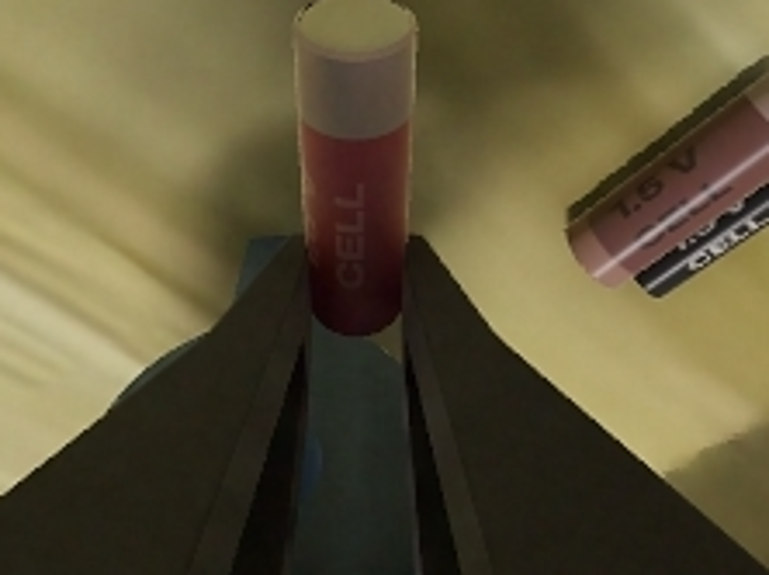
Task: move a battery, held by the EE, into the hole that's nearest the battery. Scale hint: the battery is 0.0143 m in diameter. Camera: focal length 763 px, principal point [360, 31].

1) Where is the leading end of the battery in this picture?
[356, 302]
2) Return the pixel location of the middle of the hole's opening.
[264, 461]
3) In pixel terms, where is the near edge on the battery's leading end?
[361, 343]
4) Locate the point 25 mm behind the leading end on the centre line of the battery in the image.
[355, 181]
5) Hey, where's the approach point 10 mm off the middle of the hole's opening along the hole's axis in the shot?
[260, 417]
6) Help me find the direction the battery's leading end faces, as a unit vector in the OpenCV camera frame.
[0.00, 0.84, 0.54]
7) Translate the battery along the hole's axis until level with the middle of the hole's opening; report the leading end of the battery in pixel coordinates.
[357, 386]
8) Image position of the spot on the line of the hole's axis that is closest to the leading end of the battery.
[256, 374]
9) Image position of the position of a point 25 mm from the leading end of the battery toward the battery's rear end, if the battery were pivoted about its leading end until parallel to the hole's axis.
[355, 168]
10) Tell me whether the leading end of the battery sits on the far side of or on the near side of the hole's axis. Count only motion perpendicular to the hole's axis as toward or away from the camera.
far side
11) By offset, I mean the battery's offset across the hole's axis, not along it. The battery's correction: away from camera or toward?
Toward the camera.
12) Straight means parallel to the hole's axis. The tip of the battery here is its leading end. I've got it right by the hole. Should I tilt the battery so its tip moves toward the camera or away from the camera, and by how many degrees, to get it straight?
Tip toward the camera, 6°
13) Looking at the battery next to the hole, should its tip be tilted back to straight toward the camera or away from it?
Its tip should be tilted back toward the camera.
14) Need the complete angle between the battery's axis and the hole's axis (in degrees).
6
